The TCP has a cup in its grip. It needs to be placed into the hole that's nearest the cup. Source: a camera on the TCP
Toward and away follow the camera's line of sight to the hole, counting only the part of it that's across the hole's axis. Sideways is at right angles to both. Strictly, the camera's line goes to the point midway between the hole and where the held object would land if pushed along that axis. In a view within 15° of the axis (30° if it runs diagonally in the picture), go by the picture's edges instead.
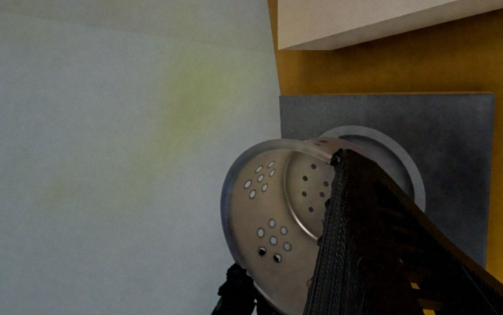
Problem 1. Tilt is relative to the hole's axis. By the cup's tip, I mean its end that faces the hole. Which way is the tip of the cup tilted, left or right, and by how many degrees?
Left, 3 degrees
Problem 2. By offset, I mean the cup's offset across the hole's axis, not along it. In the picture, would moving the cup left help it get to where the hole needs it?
No
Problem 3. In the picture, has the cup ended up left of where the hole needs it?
Yes
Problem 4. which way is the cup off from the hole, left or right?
left
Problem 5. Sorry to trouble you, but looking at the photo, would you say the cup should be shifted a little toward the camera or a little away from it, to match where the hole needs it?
away
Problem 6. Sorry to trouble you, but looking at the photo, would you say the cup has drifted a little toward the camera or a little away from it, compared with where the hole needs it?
toward
